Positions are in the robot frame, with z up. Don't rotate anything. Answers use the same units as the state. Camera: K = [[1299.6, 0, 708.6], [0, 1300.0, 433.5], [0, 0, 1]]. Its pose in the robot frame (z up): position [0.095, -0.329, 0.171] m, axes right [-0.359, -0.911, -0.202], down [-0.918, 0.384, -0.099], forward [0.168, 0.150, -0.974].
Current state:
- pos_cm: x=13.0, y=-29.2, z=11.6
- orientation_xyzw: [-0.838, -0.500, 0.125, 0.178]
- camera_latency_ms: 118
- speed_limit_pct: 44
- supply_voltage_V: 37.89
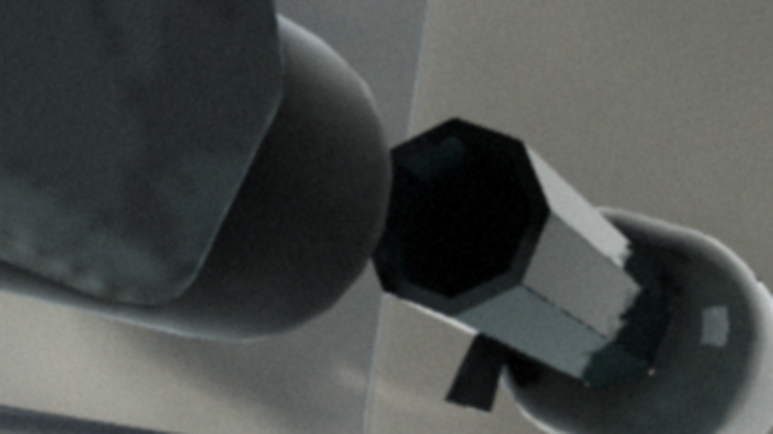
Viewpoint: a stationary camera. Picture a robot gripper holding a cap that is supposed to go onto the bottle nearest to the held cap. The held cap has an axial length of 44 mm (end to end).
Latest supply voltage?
37.89 V
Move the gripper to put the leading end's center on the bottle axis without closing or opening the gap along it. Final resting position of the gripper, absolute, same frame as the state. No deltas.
x=13.0, y=-29.8, z=11.6
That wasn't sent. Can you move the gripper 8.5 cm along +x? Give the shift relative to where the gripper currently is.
x=8.5, y=0.0, z=0.0
